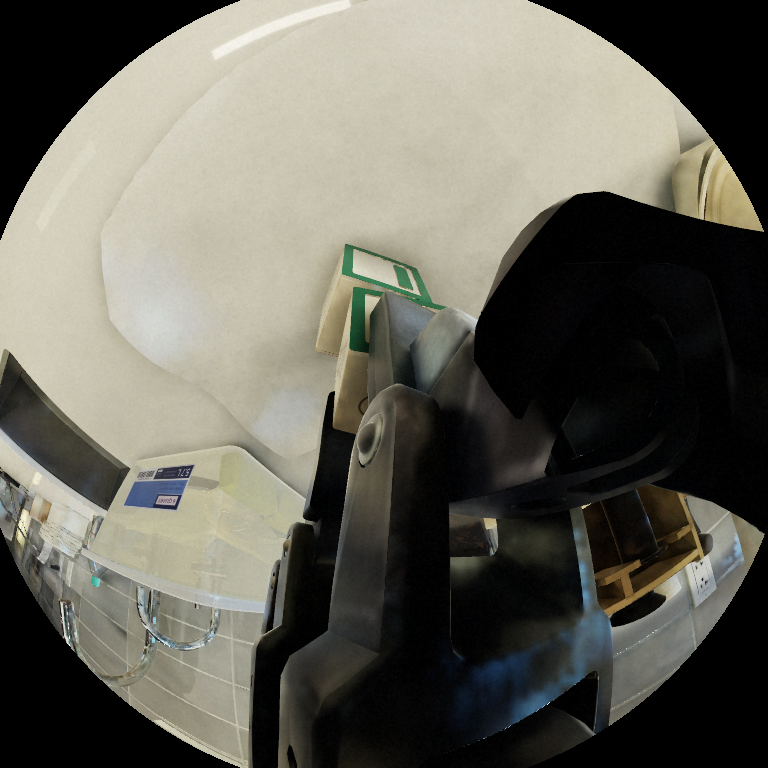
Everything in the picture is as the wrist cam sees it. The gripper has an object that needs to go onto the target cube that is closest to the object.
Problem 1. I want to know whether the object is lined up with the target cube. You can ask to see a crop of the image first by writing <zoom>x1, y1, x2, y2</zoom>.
<zoom>260, 230, 520, 490</zoom>
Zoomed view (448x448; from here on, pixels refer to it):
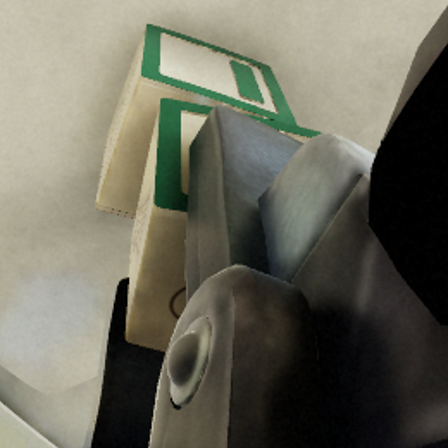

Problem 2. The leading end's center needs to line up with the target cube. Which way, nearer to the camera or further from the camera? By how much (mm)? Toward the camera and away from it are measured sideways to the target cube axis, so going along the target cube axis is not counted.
2.4 mm nearer

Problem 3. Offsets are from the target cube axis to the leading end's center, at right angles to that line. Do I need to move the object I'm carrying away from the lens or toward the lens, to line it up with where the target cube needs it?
I need to move it toward the lens.

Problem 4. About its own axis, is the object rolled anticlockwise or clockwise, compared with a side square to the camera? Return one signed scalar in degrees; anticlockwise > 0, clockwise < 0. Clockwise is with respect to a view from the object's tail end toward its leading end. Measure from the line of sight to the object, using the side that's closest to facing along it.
-21.9

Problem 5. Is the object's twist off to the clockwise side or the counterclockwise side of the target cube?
counterclockwise

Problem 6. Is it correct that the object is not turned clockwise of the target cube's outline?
Yes
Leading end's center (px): (224, 184)
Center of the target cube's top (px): (192, 169)
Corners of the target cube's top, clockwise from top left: (140, 75), (300, 129), (232, 243), (94, 209)
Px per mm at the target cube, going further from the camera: 4.4
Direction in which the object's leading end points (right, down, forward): [-0.06, -0.70, 0.72]
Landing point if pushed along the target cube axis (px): (223, 176)
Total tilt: 2.3 degrees
